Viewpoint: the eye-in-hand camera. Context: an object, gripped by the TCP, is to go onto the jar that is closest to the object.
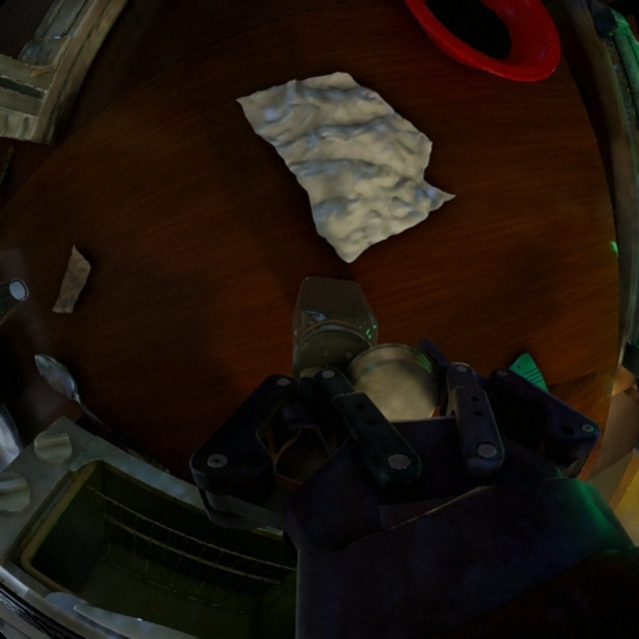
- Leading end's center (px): (389, 387)
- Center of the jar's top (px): (336, 374)
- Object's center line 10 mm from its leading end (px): (393, 400)
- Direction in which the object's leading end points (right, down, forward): [0.00, -0.38, 0.93]
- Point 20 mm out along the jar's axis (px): (339, 396)
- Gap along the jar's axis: 2.5 mm
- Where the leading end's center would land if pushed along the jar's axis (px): (388, 384)
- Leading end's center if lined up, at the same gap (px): (336, 376)
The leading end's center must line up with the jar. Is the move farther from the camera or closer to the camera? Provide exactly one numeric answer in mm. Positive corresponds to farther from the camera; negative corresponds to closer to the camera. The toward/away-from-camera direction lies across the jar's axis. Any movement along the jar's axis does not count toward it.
-14.0
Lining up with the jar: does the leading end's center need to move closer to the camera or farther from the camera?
Closer
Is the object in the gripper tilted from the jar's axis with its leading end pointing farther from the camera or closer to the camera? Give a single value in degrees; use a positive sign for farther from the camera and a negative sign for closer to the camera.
-4
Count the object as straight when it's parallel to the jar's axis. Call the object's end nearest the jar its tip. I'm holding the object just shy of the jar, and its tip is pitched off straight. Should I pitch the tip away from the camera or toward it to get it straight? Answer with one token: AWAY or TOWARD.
AWAY
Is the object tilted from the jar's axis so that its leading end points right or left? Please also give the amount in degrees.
Right, 2 degrees
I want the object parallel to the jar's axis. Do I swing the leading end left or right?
Left
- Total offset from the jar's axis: 25.9 mm
